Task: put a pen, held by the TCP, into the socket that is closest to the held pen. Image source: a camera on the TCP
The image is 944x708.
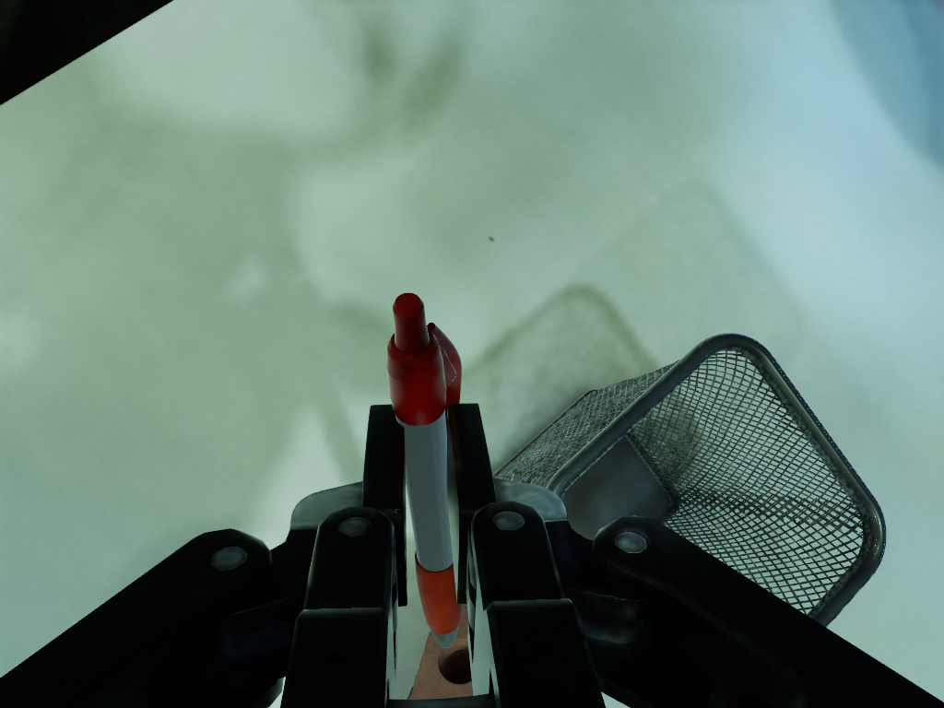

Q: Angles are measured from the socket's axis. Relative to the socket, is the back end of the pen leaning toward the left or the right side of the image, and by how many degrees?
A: Toward the right side, 3 degrees
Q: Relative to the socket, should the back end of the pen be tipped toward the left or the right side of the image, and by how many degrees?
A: Toward the left side, 3 degrees
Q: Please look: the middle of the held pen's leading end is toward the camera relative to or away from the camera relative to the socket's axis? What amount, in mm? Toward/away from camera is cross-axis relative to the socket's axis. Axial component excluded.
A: Toward, 2.2 mm
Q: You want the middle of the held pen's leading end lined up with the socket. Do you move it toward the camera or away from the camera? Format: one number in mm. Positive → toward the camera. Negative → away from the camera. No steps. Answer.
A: -2.2
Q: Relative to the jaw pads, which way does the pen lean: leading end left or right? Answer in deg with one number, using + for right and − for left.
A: 4
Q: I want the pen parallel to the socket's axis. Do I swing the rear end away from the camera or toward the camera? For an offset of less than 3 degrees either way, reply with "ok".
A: ok
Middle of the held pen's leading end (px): [446, 642]
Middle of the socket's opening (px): [460, 661]
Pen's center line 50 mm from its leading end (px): [437, 563]
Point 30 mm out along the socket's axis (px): [453, 625]
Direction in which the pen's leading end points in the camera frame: [0.02, 0.68, 0.74]
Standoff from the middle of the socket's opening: 24.5 mm
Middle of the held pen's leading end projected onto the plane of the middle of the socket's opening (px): [452, 669]
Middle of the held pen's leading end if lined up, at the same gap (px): [454, 632]
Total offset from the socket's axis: 3.7 mm
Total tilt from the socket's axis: 3 degrees
